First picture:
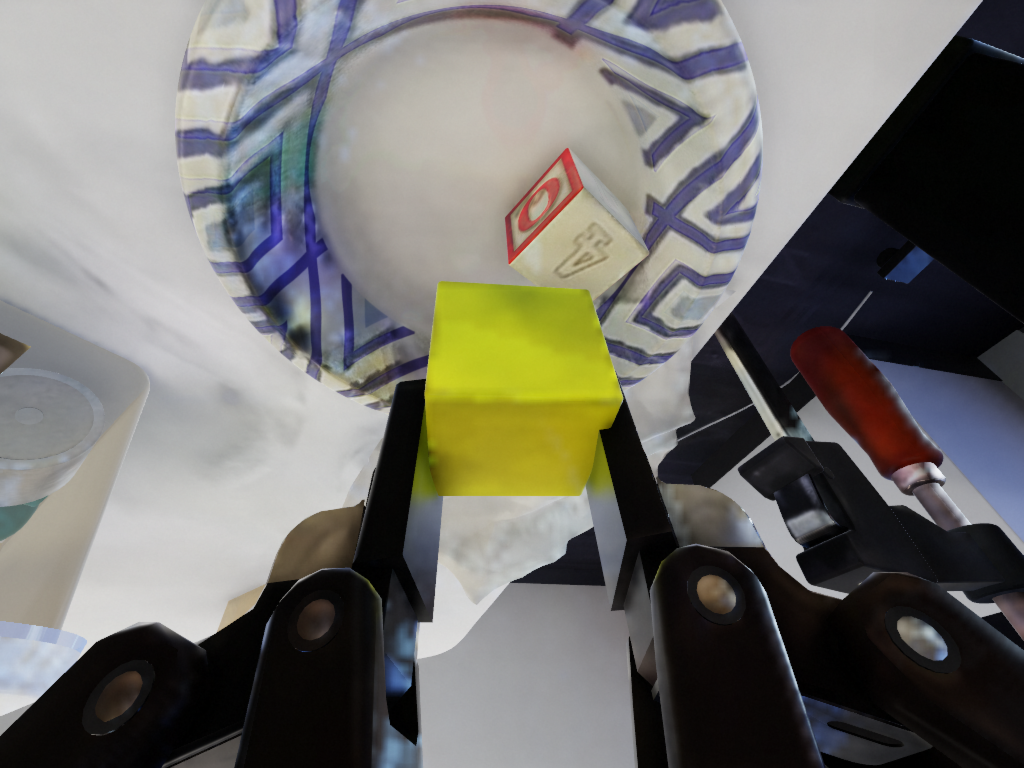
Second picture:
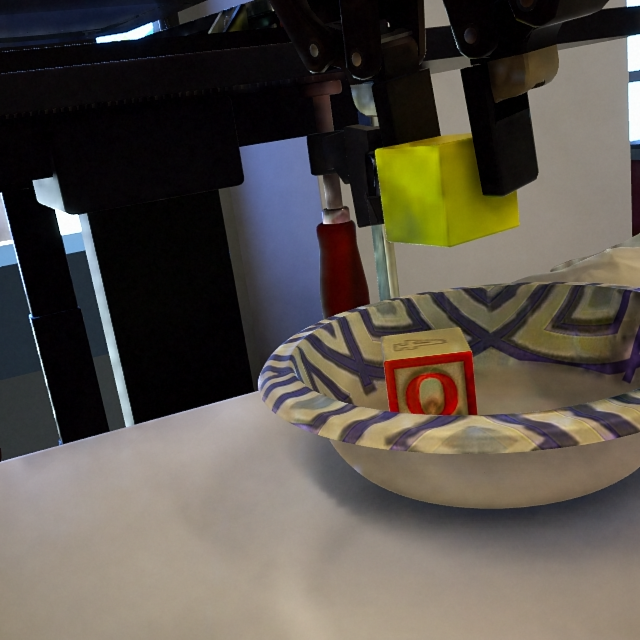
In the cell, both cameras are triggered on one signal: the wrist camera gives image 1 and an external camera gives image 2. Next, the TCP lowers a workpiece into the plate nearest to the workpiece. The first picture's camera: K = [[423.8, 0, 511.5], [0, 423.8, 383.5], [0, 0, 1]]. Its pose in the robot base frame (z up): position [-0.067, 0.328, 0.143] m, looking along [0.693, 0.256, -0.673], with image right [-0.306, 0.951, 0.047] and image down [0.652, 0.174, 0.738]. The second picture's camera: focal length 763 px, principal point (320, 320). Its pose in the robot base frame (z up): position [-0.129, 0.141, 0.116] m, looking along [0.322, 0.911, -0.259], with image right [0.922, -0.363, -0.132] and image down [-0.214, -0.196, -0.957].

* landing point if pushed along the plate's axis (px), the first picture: (502, 254)
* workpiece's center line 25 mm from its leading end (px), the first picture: (515, 433)
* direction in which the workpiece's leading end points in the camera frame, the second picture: [0.15, 0.95, 0.26]
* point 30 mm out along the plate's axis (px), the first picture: (484, 345)
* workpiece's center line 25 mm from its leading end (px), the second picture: (443, 154)
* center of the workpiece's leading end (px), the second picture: (452, 234)
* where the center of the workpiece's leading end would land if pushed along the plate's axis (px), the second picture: (461, 343)
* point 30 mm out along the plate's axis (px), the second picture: (480, 249)
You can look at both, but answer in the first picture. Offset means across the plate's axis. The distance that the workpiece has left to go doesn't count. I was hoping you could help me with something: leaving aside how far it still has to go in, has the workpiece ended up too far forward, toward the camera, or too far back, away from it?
forward
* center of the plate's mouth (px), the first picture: (484, 275)
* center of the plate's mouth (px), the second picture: (487, 340)
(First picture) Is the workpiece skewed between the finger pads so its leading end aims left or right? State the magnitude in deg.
0°
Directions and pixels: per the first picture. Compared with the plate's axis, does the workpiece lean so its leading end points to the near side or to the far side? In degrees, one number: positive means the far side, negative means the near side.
+1
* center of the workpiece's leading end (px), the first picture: (508, 341)
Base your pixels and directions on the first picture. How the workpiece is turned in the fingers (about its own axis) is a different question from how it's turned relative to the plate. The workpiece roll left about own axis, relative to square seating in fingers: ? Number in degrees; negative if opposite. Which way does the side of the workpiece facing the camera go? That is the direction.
-8
